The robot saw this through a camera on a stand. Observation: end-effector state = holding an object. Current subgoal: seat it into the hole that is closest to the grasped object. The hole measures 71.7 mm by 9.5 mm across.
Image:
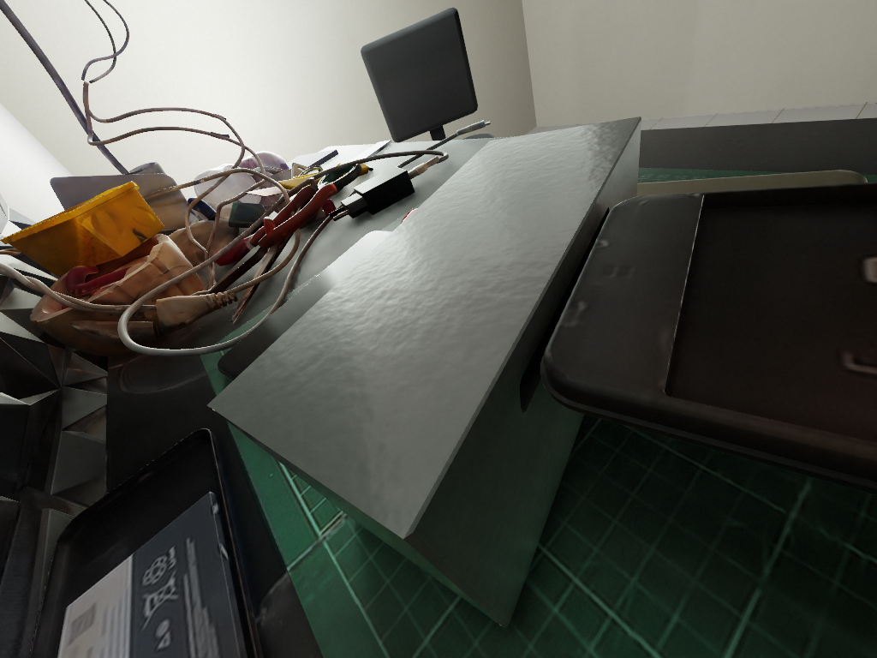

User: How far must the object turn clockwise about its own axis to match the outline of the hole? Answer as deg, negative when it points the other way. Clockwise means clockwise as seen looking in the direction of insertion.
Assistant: +1
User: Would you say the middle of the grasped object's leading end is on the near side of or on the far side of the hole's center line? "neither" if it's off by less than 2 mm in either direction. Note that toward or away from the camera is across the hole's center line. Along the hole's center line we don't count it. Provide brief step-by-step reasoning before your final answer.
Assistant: Leading end at (577, 278), hole at (574, 290)
Gap along the axis ≈ 1.4 mm
Pushed straight in, it lands at (571, 277)
Its miss has a component of 4.6 px to the near side
Scale that way ≈ 1.11 px/mm
Offset = 4.6 / 1.11 = 4.1 mm
=> Near side
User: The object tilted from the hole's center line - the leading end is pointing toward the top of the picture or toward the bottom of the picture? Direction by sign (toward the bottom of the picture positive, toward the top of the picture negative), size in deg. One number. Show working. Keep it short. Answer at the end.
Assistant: Leading end at (577, 278)
30 mm back along its center line: (740, 289)
If it were straight, that would be at (740, 290)
The difference has a component of 2.0 px toward the top of the picture
At about 5.39 px/mm, that's 2.0 / 5.39 = 0.4 mm
Its rear end leans asin(0.4 / 30) = 1° that way, so its leading end points toward the bottom of the picture
=> +1
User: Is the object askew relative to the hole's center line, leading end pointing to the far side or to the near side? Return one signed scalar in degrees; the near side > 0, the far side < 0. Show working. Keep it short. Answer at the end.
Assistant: Leading end at (577, 278)
30 mm back along its center line: (740, 289)
If it were straight, that would be at (740, 290)
The difference has a component of 0.1 px to the far side
At about 0.6 px/mm, that's 0.1 / 0.6 = 0.2 mm
Its rear end leans asin(0.2 / 30) = 0° that way
=> 0
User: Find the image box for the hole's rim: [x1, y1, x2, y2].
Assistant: [519, 209, 610, 412]
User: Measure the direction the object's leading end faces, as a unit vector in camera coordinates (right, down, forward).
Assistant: [-0.81, -0.15, 0.57]
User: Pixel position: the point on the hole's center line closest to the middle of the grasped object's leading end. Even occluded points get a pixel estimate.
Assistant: (580, 291)
